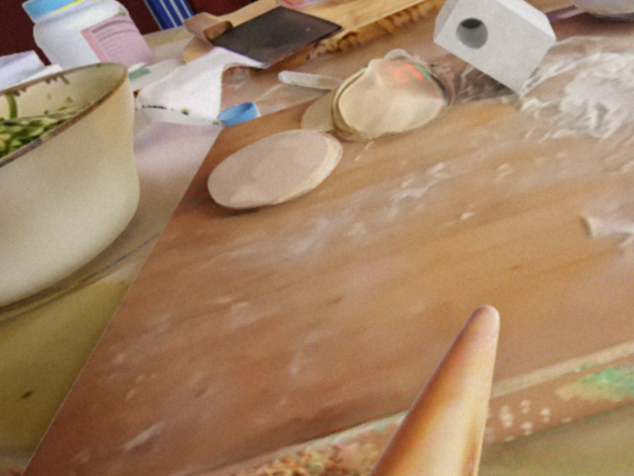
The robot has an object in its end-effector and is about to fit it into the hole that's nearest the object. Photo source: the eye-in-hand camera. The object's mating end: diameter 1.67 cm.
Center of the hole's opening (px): (471, 34)
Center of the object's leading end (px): (488, 310)
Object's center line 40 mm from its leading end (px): (431, 461)
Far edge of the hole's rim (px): (472, 50)
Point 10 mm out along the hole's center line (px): (472, 40)
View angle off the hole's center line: 16.8°
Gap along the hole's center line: 213.3 mm
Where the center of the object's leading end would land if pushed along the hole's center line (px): (472, 34)
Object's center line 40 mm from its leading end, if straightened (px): (498, 466)
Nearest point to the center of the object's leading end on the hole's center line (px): (488, 309)
